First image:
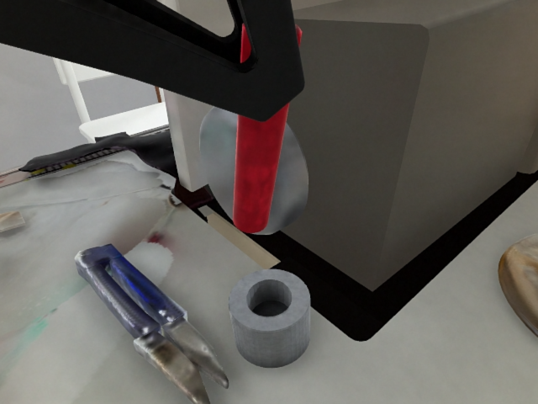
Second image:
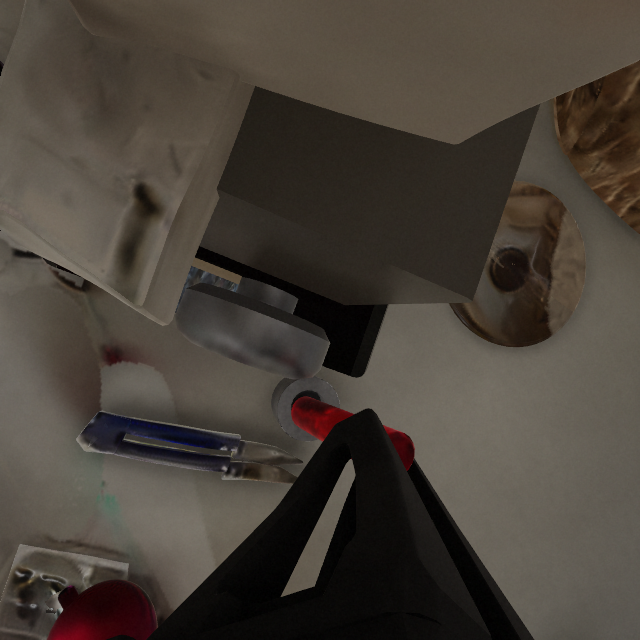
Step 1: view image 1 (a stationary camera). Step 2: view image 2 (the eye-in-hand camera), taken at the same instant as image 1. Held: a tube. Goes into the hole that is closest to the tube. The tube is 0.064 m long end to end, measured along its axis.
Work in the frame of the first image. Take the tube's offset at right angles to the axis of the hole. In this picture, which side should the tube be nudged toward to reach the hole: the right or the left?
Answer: It should be nudged toward the right.

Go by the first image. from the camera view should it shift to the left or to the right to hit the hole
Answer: to the right

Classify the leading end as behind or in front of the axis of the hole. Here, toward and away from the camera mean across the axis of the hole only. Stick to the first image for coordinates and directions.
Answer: Behind

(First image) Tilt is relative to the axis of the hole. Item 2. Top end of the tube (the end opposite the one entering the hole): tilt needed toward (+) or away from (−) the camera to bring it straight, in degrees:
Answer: -5.5°

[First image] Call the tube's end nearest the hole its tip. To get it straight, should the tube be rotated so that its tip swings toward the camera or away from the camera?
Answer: Toward the camera
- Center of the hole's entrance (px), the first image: (269, 297)
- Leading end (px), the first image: (250, 220)
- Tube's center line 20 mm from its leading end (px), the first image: (255, 172)
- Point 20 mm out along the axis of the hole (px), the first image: (265, 256)
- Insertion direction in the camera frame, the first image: [0.06, 0.84, 0.54]
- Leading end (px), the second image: (304, 412)
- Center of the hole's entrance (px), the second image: (309, 409)
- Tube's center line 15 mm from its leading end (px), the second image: (319, 419)
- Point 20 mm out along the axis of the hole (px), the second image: (318, 417)
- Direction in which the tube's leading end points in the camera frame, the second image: [-0.41, 0.02, 0.91]
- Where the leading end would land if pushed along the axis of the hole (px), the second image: (292, 400)
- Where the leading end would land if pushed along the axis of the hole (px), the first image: (257, 282)
